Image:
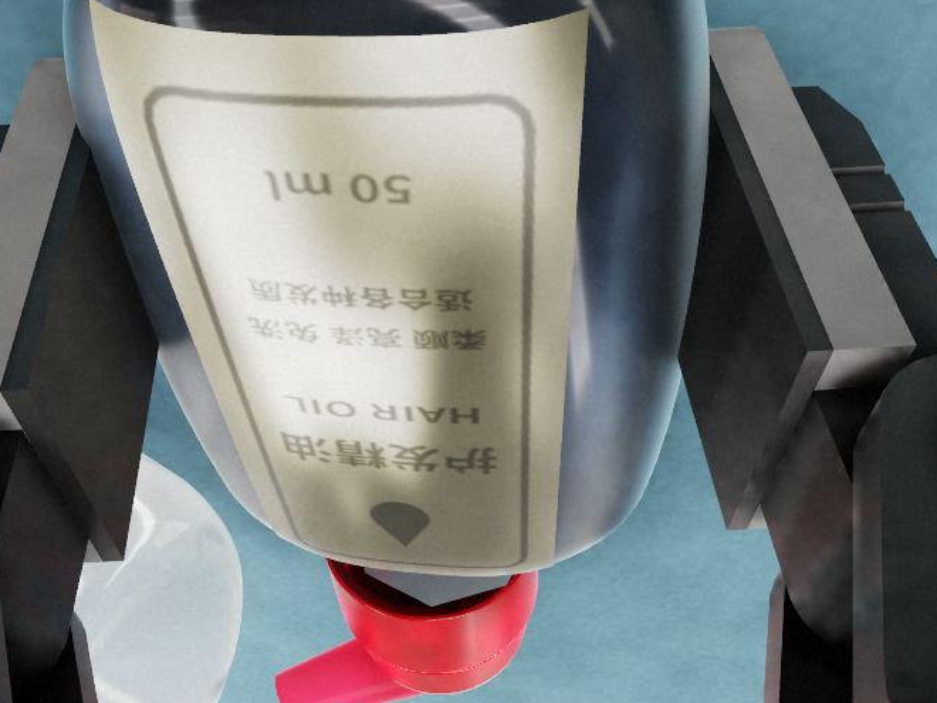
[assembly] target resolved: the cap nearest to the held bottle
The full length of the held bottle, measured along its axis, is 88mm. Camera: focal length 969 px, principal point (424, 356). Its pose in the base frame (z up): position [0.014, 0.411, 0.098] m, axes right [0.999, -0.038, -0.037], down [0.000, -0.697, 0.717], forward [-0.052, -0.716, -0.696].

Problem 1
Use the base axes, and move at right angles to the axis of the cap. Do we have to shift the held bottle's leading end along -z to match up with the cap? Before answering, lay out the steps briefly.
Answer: Move right ≈ -2.1 mm, along [0.99, 0.05, -0.14]
Move to the far side ≈ 4.6 mm, along [-0.14, 0.01, -0.99]
z: -2.1 × -0.14 + 4.6 × -0.99 = -4.3 mm
Final answer: Yes
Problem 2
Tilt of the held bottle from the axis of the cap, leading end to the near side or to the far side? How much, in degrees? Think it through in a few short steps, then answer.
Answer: Leading end at (443, 516)
50 mm back along its center line: (412, 262)
If it were straight, that would be at (406, 231)
The difference has a component of 29.9 px to the near side
At about 6.6 px/mm, that's 29.9 / 6.6 = 4.5 mm
Its back end leans asin(4.5 / 50) = 5° that way, so its leading end points to the far side
Final answer: 5° to the far side
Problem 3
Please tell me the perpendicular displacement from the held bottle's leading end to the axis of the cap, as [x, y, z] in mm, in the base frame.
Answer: [-2.8, -0.1, -4.3]
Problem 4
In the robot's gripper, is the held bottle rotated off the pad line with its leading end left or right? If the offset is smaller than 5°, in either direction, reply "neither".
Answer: neither
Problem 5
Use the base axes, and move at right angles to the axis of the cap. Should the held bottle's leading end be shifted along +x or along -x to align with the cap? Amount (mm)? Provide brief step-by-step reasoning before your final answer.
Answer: Move right ≈ -2.1 mm, along [0.99, 0.05, -0.14]
Move to the far side ≈ 4.6 mm, along [-0.14, 0.01, -0.99]
x: -2.1 × 0.99 + 4.6 × -0.14 = -2.7 mm
Final answer: 2.7 mm -x
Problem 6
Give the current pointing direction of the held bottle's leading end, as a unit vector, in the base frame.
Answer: [0.03, -0.99, -0.10]
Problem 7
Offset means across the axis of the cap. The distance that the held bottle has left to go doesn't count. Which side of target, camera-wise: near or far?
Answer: Near.
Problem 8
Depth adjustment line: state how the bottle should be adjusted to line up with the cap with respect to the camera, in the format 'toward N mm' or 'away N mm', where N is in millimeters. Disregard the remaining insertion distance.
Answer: away 4.6 mm
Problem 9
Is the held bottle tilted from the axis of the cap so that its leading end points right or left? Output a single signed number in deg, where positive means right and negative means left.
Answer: 0
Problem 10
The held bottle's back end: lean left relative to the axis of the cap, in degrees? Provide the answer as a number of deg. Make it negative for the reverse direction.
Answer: 0
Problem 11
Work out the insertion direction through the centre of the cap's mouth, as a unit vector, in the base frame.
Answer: [0.05, -1.00, -0.02]
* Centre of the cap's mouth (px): (428, 521)
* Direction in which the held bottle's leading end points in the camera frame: [0.07, 0.62, 0.78]
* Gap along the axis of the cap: 7.7 mm
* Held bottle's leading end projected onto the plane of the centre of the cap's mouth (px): (447, 547)
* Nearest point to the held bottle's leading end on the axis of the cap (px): (424, 490)
